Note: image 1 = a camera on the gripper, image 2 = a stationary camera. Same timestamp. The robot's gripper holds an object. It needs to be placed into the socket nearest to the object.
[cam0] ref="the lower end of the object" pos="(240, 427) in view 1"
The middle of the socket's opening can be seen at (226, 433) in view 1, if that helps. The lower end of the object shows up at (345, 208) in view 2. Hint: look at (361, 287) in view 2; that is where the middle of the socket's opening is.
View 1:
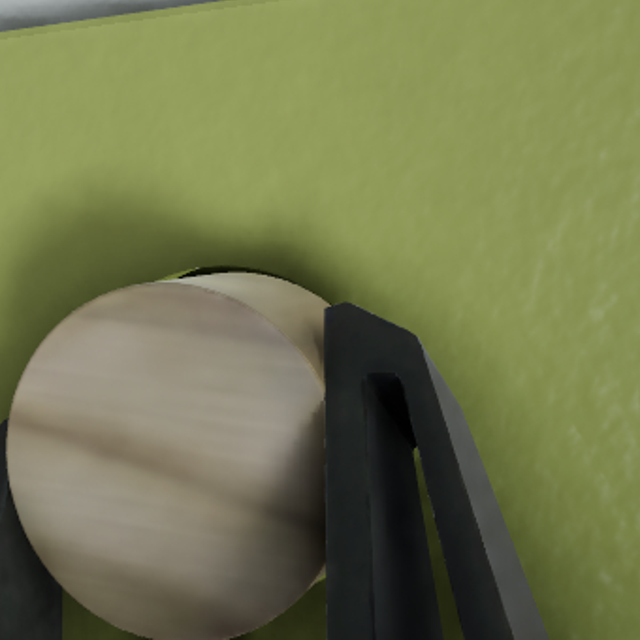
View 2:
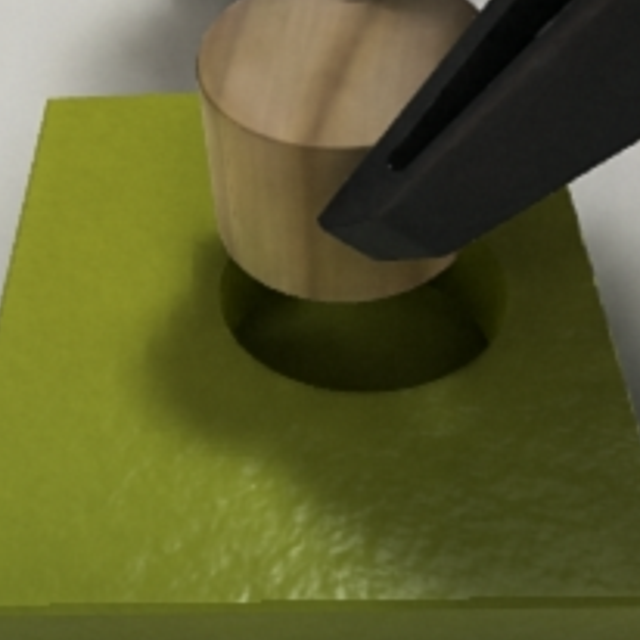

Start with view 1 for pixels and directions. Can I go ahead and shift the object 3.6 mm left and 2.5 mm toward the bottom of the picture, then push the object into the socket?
Not yet. Tilt the object's back end 5° right, pivoting on its leading end. Then make that move, and guide it straight in.
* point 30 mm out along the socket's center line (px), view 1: (147, 494)
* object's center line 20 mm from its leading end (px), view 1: (171, 460)
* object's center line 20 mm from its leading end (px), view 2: (345, 62)
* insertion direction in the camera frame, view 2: [0.05, 0.61, 0.79]
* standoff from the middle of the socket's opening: 9.2 mm
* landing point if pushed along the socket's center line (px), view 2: (343, 267)
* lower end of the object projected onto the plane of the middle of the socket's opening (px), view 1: (259, 412)
